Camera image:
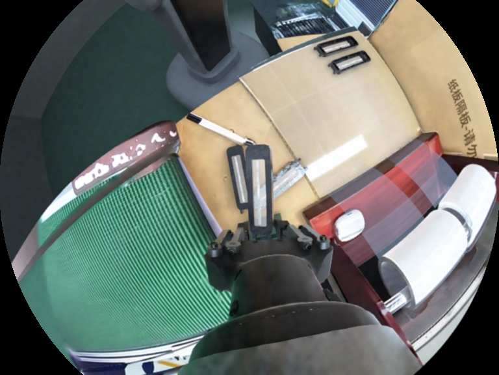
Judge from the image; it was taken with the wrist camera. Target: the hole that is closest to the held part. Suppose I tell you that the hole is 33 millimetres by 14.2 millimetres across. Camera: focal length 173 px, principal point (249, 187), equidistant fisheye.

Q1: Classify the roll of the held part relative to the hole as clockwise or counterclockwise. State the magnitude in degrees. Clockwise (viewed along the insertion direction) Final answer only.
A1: Clockwise, 11°
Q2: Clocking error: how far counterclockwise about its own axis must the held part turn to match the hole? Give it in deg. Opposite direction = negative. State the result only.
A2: +11
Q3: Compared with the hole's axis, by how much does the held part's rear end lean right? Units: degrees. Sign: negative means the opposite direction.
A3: +14
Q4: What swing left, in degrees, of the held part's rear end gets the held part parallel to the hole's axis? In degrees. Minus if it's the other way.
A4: +14
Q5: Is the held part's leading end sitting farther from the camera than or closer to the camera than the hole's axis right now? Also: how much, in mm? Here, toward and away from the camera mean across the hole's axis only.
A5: Hard to tell from this view: probably between 8.0 mm closer and 7.0 mm farther. I'd look again from closer, or from another side.
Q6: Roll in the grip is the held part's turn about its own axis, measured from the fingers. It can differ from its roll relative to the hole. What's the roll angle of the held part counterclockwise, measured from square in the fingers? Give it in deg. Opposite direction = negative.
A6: -18
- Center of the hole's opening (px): (266, 237)
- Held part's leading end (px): (262, 237)
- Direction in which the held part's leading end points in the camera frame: [0.05, 0.99, 0.15]
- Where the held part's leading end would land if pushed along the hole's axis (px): (262, 240)
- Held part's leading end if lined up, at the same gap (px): (265, 235)
